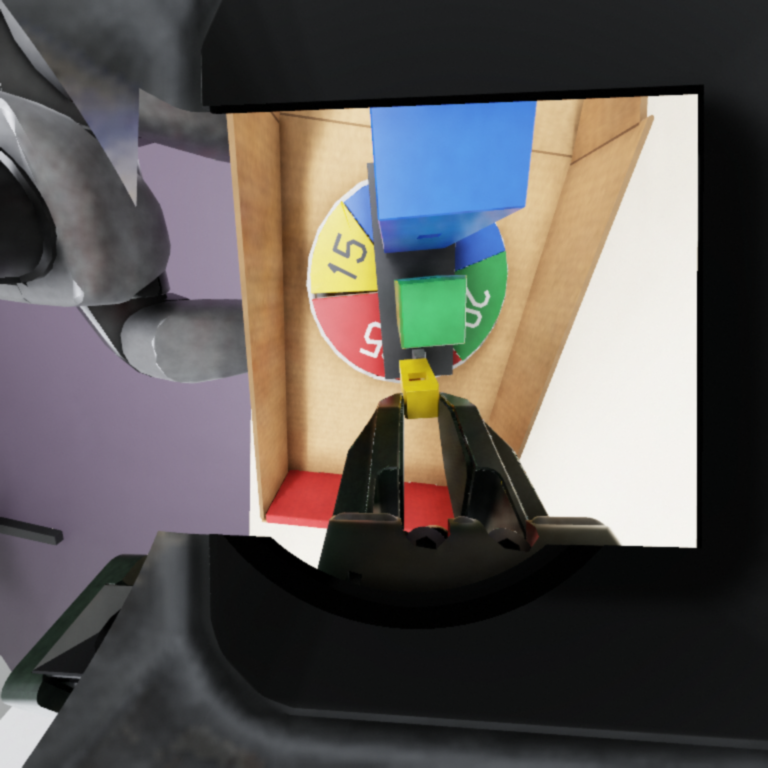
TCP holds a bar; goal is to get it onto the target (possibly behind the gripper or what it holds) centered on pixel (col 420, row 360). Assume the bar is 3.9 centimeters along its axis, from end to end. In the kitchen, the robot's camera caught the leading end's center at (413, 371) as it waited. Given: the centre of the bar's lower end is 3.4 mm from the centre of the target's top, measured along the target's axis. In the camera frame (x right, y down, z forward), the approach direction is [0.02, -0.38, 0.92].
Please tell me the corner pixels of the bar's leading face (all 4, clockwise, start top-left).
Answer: (399, 360), (426, 358), (426, 383), (400, 385)
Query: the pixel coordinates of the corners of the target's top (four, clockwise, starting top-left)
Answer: (414, 355), (425, 355), (425, 365), (415, 366)
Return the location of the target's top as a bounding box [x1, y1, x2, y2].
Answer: [414, 355, 425, 366]
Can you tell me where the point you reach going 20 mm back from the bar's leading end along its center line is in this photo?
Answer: (417, 386)
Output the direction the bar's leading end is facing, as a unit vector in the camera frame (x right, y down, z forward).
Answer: [0.01, -0.37, 0.93]
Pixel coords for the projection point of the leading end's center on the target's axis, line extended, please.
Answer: (421, 362)
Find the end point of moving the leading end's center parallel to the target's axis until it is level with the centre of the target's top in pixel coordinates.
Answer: (412, 369)
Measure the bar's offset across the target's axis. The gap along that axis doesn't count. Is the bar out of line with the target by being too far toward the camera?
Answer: No
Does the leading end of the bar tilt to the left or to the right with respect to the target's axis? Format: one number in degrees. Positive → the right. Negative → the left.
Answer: -1
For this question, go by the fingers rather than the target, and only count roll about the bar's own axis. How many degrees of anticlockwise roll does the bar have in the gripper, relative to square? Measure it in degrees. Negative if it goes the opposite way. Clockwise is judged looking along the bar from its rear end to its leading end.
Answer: 2
